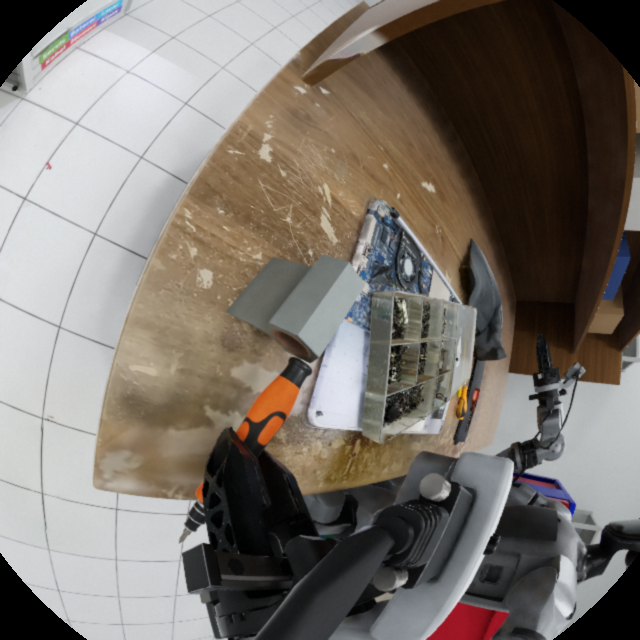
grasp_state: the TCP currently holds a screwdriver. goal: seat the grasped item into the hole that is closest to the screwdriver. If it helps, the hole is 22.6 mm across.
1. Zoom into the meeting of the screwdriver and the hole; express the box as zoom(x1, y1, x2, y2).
zoom(210, 310, 400, 500)
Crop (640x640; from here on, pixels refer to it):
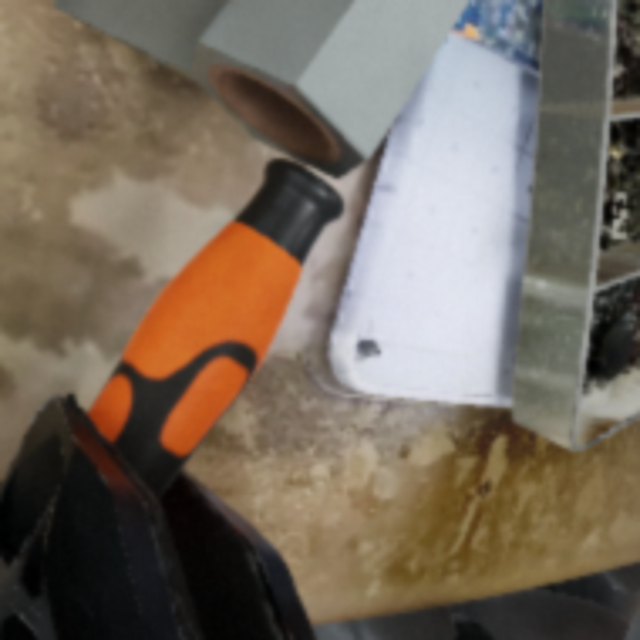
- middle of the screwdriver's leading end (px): (311, 178)
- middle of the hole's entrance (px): (272, 115)
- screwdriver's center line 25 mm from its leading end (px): (231, 298)
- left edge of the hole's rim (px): (215, 76)
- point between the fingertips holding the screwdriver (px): (107, 433)
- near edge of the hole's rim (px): (282, 95)
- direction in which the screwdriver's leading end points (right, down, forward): [0.52, -0.75, 0.40]
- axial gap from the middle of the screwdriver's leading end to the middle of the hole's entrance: 2.3 mm
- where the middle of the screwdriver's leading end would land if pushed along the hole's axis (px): (318, 167)
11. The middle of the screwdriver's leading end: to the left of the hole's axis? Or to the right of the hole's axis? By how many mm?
11.3 mm right
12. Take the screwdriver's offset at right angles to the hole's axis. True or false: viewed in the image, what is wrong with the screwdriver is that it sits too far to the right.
True
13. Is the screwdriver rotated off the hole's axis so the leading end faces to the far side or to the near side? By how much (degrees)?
1 deg to the near side
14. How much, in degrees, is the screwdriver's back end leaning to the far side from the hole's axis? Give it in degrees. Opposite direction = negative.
1
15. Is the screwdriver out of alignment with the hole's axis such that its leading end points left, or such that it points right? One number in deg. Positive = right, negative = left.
0
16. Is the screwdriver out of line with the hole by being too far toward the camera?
No
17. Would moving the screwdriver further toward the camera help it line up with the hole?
Yes
